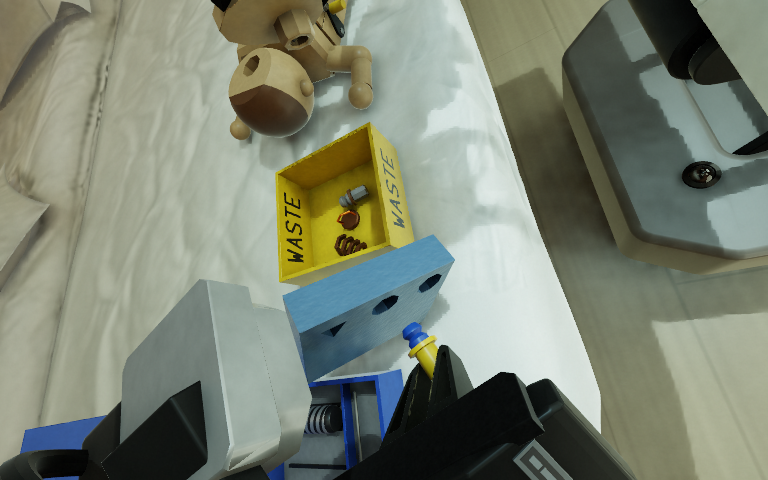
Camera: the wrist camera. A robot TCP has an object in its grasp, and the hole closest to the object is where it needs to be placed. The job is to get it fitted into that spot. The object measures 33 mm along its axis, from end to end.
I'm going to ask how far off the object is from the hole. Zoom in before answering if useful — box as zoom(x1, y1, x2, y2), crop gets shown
zoom(340, 250, 470, 380)
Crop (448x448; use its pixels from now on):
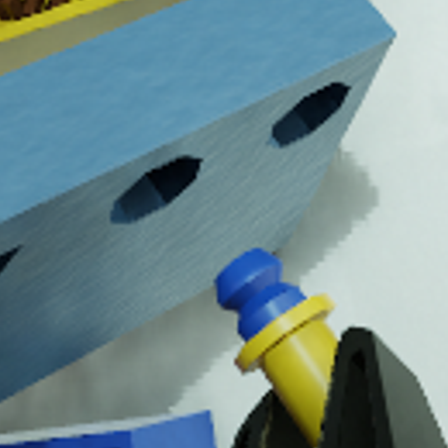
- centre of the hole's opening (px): (156, 190)
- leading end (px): (237, 264)
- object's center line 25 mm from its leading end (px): (321, 386)
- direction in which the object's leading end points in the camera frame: [-0.54, -0.71, 0.45]
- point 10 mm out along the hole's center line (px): (184, 233)
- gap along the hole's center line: 20.8 mm
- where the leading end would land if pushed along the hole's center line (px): (176, 174)
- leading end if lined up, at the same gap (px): (215, 281)

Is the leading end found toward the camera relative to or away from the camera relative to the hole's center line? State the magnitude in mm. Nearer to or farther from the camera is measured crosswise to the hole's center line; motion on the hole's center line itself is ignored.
toward, 1.0 mm

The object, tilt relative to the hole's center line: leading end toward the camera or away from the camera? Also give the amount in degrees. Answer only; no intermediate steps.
toward, 2.8°

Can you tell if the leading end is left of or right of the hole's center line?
right

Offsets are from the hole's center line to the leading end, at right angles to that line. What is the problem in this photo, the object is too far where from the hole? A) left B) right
B
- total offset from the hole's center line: 5.1 mm
